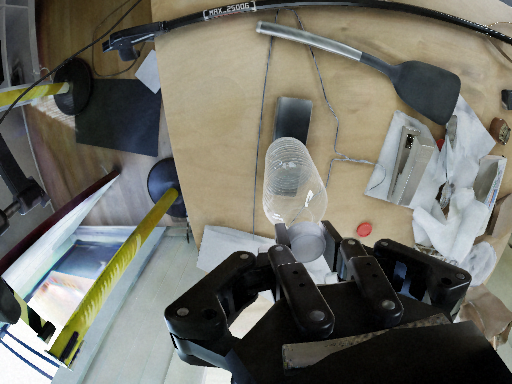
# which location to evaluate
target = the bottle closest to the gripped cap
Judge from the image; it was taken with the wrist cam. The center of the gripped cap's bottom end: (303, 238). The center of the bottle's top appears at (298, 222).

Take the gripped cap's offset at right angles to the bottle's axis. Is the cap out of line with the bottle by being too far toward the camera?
Yes
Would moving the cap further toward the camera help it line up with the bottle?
No
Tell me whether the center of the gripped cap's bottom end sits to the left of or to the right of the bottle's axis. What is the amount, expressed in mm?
1.7 mm right
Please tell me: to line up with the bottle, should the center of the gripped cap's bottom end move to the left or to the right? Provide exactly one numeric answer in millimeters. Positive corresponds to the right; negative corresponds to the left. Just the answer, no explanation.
-1.7
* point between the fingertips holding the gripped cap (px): (301, 233)
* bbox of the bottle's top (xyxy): [281, 207, 315, 235]
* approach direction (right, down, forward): [0.06, -0.43, 0.90]
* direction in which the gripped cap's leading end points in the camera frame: [-0.01, -0.45, 0.89]
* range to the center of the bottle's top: 19.7 cm
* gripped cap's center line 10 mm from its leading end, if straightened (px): (304, 247)
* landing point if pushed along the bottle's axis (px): (299, 214)
